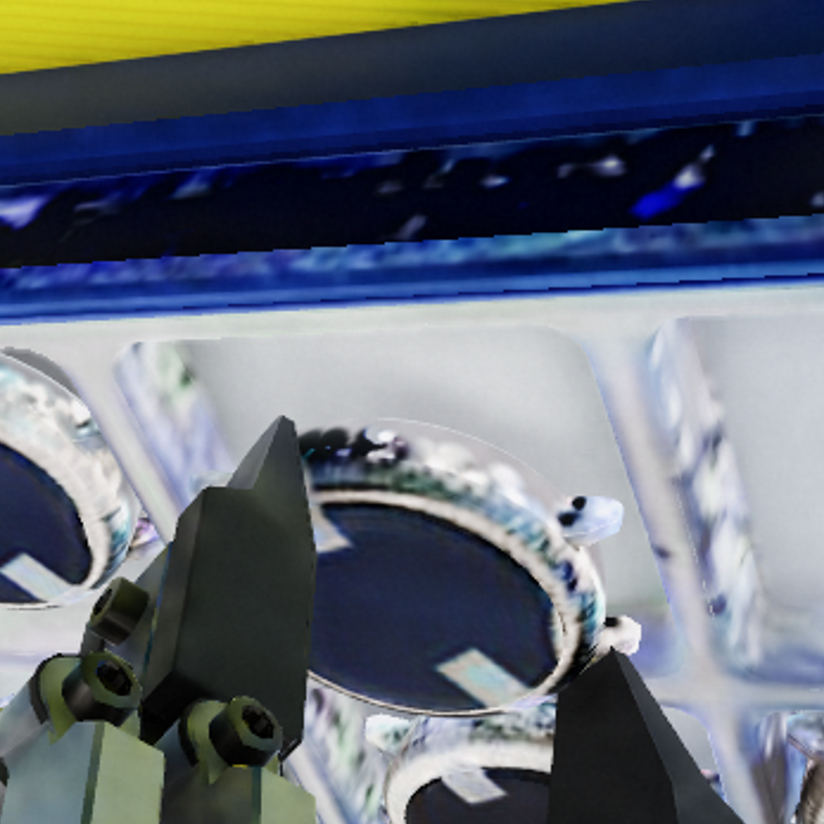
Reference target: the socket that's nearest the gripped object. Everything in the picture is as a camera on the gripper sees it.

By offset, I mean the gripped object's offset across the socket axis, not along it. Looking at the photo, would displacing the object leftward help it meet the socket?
Yes
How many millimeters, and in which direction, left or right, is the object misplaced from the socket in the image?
2.5 mm, right
